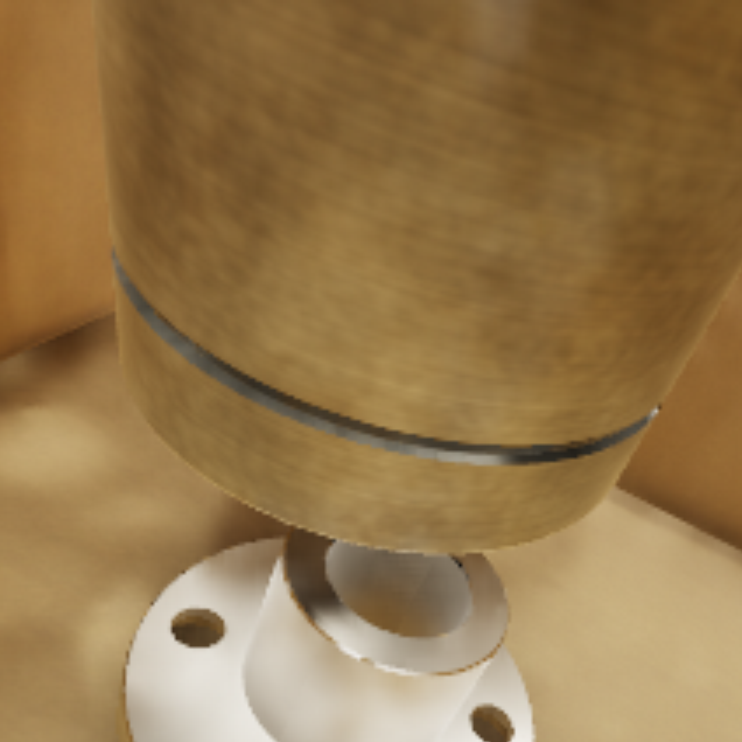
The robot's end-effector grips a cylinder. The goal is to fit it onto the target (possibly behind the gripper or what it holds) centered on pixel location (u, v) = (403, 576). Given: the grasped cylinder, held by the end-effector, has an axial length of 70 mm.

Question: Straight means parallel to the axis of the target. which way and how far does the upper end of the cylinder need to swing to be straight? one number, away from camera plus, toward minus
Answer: +9°
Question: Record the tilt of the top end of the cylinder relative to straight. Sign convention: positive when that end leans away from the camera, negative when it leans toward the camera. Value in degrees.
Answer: -9°
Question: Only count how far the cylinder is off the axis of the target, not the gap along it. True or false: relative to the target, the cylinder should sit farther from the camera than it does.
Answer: False
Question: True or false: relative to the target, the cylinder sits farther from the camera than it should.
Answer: True
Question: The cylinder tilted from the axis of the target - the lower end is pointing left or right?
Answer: right
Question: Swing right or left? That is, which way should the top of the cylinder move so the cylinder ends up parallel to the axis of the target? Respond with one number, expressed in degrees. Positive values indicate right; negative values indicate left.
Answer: 6
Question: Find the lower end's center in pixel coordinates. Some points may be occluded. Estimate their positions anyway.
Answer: (396, 367)
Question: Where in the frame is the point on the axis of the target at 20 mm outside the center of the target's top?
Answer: (468, 443)
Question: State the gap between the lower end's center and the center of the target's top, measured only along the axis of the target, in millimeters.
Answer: 22.5 mm
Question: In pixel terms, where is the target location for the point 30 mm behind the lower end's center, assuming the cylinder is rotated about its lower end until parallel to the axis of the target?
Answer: (519, 53)
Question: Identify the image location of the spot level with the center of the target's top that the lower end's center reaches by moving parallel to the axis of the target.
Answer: (334, 523)
